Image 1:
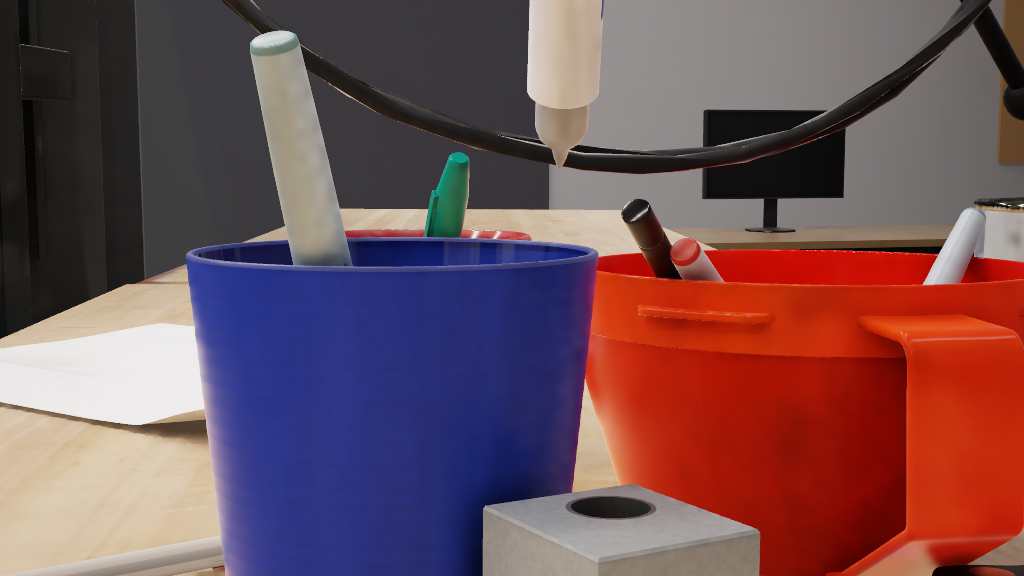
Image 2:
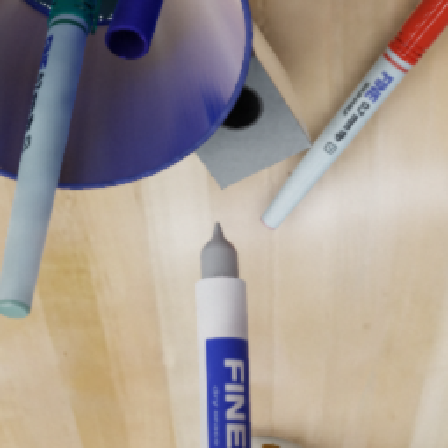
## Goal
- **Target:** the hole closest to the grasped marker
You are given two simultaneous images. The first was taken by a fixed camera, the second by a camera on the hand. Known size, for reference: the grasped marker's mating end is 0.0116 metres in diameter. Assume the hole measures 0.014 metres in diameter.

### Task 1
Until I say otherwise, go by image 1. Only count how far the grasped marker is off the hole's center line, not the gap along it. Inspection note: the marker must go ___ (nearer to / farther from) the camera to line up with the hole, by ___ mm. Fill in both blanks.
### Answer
Farther from, 1.0 mm

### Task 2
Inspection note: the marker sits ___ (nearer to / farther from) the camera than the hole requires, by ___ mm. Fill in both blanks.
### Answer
Nearer to, 1.0 mm

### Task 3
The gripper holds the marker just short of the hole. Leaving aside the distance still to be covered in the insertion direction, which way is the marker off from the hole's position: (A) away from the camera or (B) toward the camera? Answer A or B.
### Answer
B

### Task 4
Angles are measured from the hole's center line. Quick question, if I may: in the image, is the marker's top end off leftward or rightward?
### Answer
It is off 2° rightward.

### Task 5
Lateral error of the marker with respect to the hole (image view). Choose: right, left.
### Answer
Left

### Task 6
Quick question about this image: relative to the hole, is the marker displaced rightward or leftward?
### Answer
It's displaced leftward.

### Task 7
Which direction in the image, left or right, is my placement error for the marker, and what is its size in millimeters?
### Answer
Left, 9.4 mm

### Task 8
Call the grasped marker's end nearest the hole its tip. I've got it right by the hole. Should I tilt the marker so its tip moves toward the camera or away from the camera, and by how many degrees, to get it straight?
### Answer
Tip toward the camera, 34°
